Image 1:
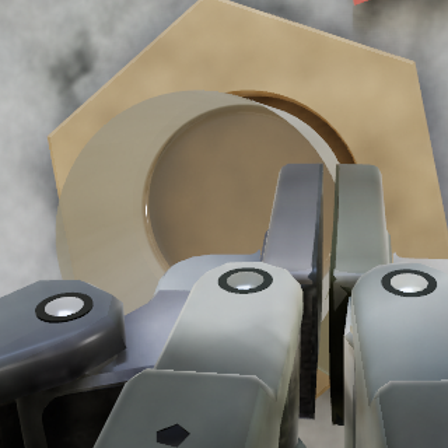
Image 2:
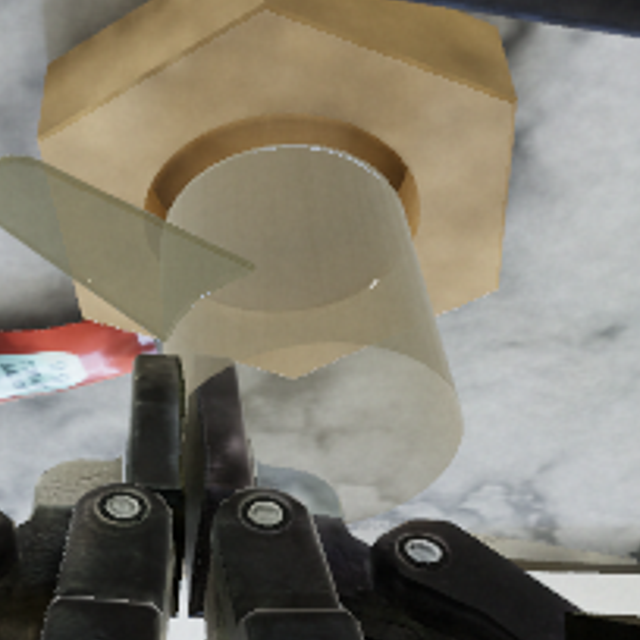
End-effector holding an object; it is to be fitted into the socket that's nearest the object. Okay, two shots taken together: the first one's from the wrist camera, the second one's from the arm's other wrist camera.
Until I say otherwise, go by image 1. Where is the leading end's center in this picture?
(245, 208)

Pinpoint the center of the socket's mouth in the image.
(247, 207)

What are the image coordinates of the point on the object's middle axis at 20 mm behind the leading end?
(228, 218)

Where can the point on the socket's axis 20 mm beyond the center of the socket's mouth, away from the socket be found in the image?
(236, 212)

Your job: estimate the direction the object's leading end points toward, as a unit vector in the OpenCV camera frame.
[0.15, -0.05, 0.99]

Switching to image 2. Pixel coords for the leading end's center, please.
(282, 233)

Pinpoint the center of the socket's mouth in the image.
(281, 220)

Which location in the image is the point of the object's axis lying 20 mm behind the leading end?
(294, 313)

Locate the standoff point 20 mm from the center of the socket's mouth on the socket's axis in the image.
(286, 302)

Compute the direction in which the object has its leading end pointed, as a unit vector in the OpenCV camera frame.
[-0.05, -0.69, 0.72]

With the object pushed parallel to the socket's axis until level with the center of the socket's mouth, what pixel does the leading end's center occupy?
(281, 220)

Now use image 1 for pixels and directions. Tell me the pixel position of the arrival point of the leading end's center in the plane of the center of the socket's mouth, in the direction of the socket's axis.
(247, 207)

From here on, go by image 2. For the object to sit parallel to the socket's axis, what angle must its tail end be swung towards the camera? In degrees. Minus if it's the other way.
-2

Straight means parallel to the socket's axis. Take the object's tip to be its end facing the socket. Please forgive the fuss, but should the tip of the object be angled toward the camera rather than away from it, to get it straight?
Yes

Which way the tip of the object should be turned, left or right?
It should be turned to the right.

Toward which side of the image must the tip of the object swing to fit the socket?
Right

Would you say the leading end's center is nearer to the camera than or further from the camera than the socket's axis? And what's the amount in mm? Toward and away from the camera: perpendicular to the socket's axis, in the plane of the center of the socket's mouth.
0.0 mm

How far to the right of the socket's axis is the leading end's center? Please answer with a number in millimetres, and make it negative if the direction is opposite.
0.0

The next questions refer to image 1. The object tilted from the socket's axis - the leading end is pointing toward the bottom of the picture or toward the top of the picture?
up

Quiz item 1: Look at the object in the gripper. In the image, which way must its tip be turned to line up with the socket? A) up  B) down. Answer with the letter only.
B

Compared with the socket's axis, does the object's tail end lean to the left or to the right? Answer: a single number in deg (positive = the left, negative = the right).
3

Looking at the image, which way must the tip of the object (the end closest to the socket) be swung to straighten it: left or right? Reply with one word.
left
